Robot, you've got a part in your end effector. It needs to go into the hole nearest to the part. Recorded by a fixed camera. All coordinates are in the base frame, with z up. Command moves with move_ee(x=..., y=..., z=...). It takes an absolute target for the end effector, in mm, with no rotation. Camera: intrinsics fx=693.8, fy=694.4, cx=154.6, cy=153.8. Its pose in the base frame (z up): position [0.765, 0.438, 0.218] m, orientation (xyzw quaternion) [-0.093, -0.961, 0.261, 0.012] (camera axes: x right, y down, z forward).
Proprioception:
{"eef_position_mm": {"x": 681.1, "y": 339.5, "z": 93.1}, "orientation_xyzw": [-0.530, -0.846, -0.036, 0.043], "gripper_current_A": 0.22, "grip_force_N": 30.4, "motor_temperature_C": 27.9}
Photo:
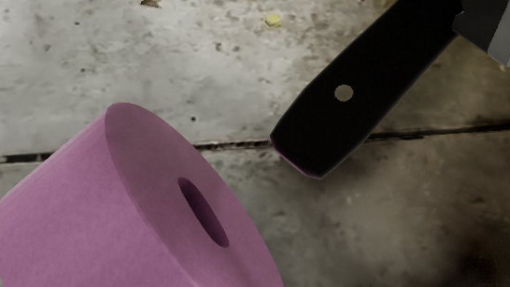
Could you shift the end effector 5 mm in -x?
move_ee(x=676.1, y=339.5, z=93.1)
